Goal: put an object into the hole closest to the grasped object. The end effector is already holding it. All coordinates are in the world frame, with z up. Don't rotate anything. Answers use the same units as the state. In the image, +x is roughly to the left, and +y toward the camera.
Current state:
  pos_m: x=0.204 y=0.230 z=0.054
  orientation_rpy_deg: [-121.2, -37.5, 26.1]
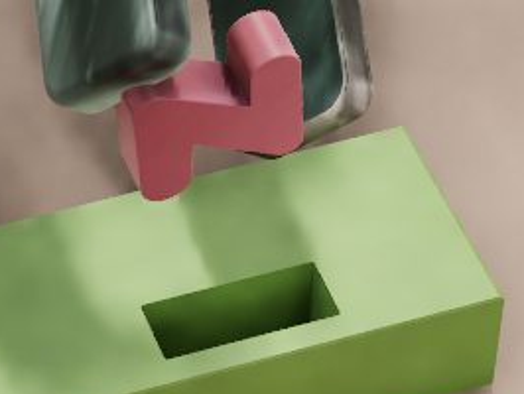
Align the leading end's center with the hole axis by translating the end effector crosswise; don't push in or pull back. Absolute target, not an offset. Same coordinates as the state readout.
x=0.200 y=0.236 z=0.054

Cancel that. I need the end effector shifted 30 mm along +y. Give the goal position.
x=0.204 y=0.260 z=0.054
